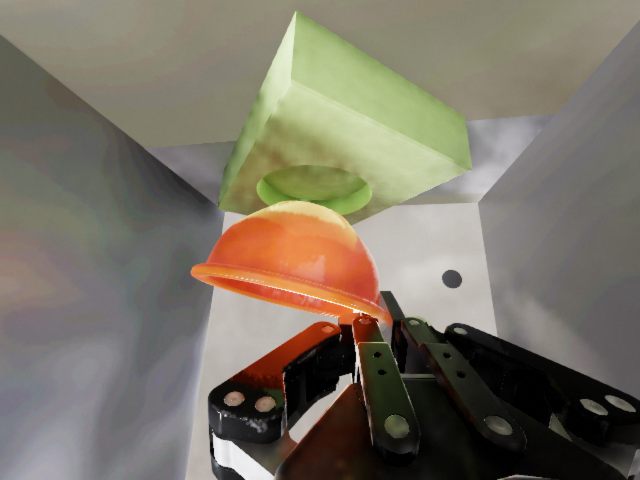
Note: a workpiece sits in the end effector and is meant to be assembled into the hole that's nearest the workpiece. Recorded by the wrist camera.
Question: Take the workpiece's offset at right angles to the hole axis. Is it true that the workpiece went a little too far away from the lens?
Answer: No

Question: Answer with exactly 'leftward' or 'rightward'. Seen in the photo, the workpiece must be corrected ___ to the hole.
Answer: rightward

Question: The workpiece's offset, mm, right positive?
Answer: -1.7 mm

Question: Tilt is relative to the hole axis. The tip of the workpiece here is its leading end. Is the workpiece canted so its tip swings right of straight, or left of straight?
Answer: Right
